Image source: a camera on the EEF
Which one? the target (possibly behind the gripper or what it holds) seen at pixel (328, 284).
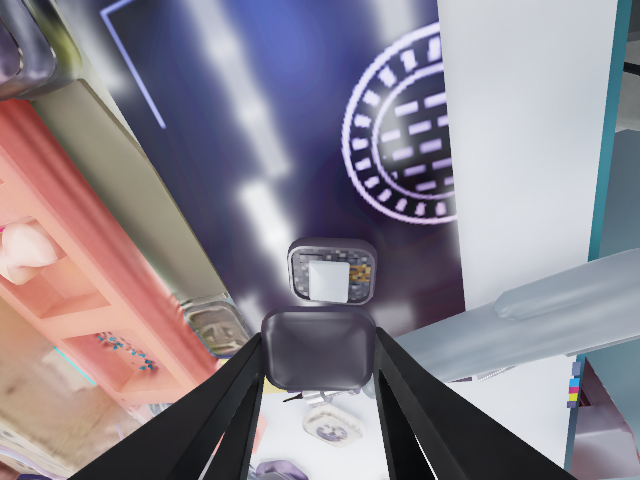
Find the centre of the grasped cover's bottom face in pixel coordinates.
[318, 347]
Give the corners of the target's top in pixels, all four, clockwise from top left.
[307, 262], [349, 265], [347, 304], [309, 300]
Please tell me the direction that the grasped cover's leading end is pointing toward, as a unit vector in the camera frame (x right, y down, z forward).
[0.01, -0.27, 0.96]
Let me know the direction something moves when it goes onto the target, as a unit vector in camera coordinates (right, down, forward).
[0.13, -0.49, 0.86]
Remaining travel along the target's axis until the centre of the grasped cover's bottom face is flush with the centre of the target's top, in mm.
38.7 mm
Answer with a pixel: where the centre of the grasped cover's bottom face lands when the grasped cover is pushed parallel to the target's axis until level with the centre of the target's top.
[328, 283]
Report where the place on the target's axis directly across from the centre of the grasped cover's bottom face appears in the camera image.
[318, 348]
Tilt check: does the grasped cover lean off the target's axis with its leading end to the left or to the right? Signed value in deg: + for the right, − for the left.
-5
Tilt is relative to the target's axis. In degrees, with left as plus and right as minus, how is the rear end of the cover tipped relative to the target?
-5°
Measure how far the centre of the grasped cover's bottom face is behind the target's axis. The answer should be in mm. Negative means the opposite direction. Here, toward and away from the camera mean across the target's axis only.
-0.4
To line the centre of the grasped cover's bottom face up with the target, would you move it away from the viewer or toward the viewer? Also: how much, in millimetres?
0.4 mm away
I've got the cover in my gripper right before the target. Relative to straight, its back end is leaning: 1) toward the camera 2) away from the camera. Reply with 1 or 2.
1
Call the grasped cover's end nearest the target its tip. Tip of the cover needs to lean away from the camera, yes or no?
No
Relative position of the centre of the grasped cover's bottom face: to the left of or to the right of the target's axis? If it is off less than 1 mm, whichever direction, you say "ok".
ok
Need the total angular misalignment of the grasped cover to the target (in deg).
16
